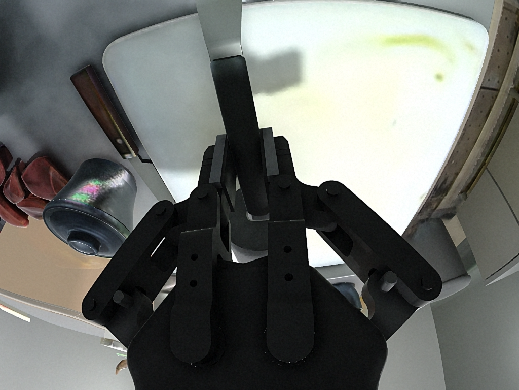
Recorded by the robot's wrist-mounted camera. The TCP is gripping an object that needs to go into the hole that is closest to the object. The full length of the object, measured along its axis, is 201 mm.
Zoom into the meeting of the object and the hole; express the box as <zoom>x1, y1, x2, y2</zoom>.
<zoom>170, 100, 320, 250</zoom>
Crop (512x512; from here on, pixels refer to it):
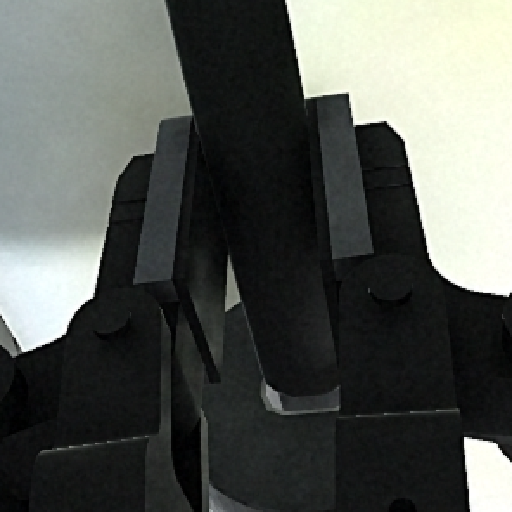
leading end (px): [309, 382]
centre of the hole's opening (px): [309, 385]
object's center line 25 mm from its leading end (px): [289, 293]
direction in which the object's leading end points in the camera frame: [0.14, 0.67, 0.73]
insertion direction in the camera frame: [0.12, 0.62, 0.78]
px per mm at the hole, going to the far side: 3.8
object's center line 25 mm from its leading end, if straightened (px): [292, 300]
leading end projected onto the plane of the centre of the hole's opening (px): [316, 417]
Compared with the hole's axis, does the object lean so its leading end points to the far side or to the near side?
near side
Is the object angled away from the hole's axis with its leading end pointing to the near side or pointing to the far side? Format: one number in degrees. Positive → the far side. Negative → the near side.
-4.1
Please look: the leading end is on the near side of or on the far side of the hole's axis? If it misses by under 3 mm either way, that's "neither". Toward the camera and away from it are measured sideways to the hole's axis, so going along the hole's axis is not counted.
near side
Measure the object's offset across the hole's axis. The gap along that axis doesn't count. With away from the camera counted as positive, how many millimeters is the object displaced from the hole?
-8.3 mm
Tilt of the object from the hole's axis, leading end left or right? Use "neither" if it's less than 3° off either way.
neither
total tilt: 4.2°
